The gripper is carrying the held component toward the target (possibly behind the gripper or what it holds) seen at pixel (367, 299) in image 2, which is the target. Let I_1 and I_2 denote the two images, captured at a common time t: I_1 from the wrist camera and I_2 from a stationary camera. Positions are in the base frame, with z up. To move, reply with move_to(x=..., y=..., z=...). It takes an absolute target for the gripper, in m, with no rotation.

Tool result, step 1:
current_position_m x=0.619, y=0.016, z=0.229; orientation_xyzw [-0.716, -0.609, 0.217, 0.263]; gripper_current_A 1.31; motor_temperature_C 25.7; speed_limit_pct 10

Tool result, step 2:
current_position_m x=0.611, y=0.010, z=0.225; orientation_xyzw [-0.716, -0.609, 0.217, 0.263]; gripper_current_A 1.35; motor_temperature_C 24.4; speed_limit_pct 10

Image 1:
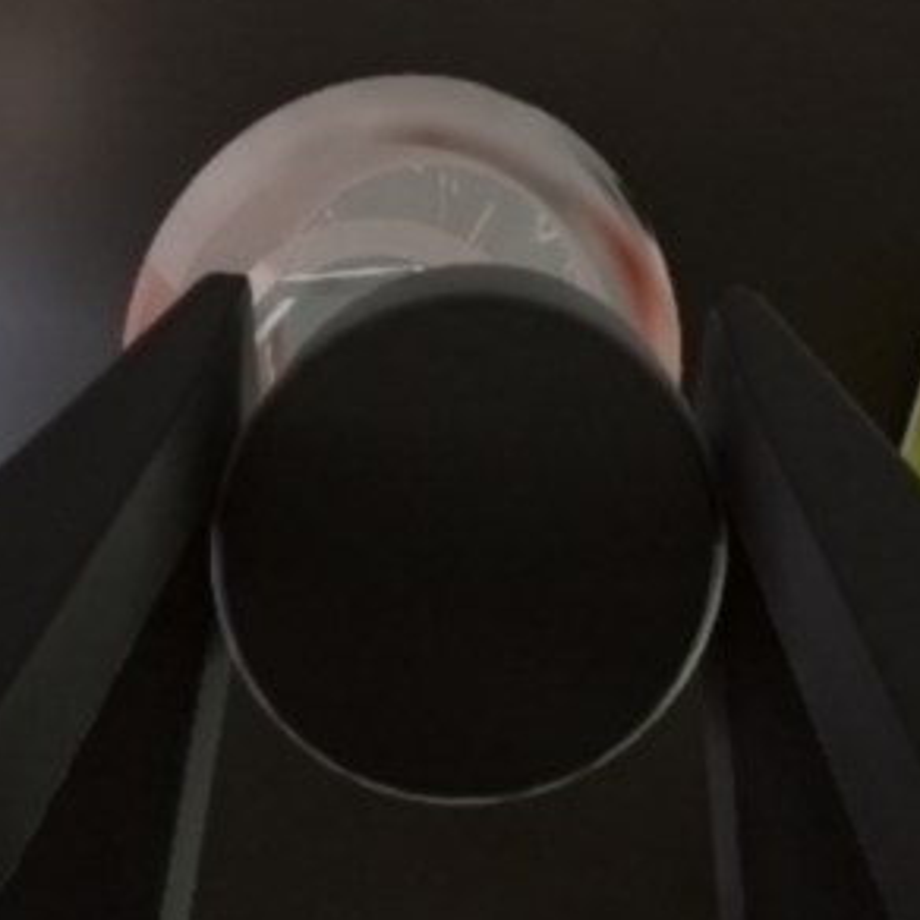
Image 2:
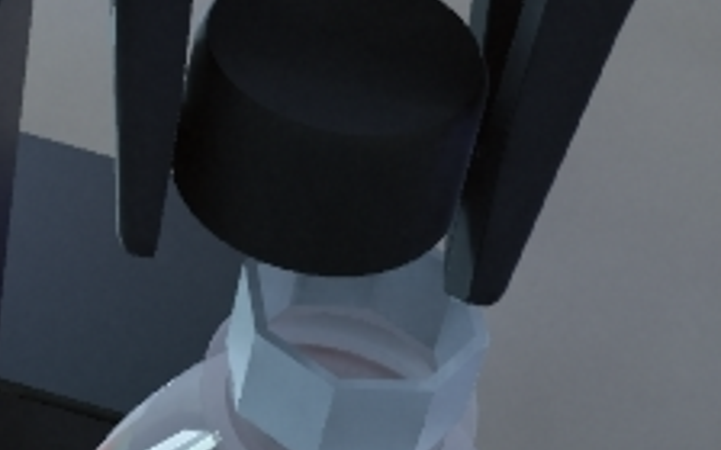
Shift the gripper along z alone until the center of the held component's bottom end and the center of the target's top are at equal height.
move_to(x=0.611, y=0.010, z=0.209)
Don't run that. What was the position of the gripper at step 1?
x=0.619, y=0.016, z=0.229
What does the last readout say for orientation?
[-0.716, -0.609, 0.217, 0.263]
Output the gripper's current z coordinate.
0.225 m
